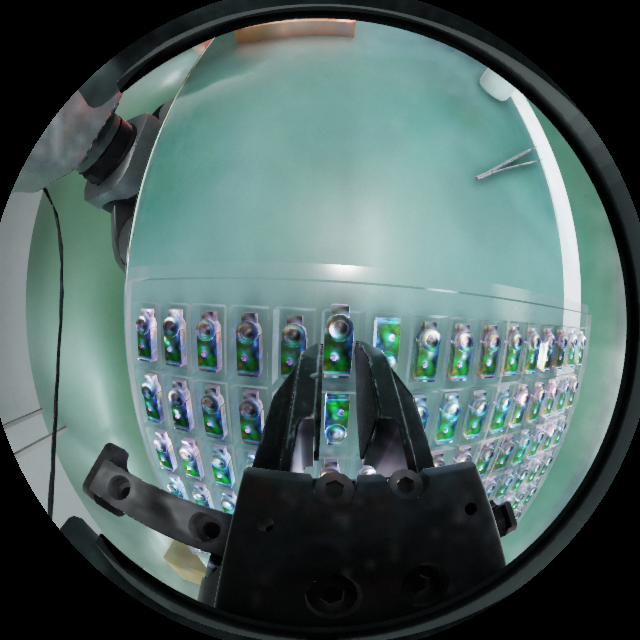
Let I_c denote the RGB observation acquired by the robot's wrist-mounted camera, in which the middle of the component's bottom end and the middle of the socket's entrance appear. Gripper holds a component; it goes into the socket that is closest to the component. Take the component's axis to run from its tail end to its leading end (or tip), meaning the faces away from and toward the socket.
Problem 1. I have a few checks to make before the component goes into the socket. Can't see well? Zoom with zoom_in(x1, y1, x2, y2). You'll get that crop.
zoom_in(240, 240, 410, 410)
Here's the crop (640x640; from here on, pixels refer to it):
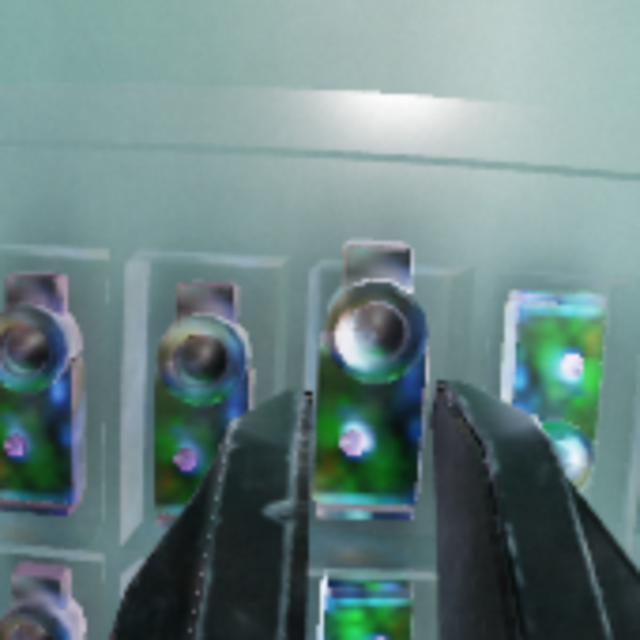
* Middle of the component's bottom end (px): [369, 372]
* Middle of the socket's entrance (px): [383, 417]
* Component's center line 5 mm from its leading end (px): [371, 381]
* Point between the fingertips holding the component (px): [369, 395]
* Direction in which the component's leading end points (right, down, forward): [0.02, -0.15, 0.99]
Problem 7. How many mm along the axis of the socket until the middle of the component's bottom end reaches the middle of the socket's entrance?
Unclear when looking along the axis: about 0 to 8 mm. A side view would help.
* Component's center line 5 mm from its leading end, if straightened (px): [372, 378]
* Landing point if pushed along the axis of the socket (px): [366, 367]
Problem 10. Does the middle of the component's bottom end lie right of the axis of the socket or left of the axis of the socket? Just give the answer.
Left
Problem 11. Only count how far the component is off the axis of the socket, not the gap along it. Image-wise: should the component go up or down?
Down
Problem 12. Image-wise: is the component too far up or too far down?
Too far up
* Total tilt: 4.8°
